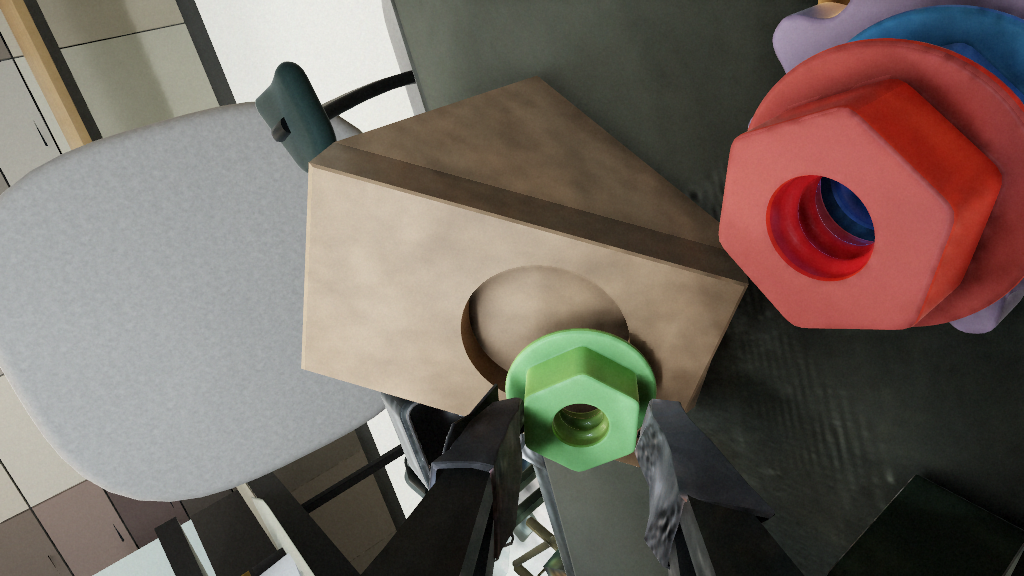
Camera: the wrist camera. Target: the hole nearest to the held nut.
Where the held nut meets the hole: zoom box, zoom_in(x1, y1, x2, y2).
zoom_in(450, 216, 810, 576)
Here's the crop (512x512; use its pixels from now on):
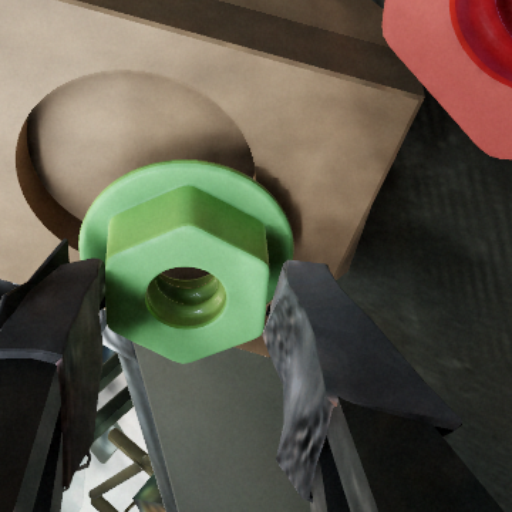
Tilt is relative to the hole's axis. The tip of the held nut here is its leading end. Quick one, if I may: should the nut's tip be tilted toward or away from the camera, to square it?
Toward
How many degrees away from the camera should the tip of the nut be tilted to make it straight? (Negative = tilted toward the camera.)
-3°
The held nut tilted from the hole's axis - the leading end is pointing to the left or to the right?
Left
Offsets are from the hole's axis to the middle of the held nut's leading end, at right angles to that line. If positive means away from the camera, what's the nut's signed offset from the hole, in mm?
+7.9 mm
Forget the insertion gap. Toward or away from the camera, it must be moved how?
Toward the camera
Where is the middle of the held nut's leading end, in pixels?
(185, 245)
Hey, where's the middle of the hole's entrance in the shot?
(132, 175)
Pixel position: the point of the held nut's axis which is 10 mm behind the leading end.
(185, 285)
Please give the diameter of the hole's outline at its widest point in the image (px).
243 px
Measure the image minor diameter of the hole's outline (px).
194 px
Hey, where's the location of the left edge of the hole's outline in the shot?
(15, 151)
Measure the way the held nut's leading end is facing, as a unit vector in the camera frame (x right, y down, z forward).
[0.08, -0.49, 0.87]
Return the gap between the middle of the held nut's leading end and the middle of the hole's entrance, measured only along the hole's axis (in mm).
5.2 mm
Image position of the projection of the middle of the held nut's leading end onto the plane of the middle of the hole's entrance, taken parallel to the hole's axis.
(188, 225)
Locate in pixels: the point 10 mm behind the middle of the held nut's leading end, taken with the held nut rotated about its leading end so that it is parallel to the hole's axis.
(178, 287)
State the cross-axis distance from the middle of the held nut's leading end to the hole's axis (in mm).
13.2 mm
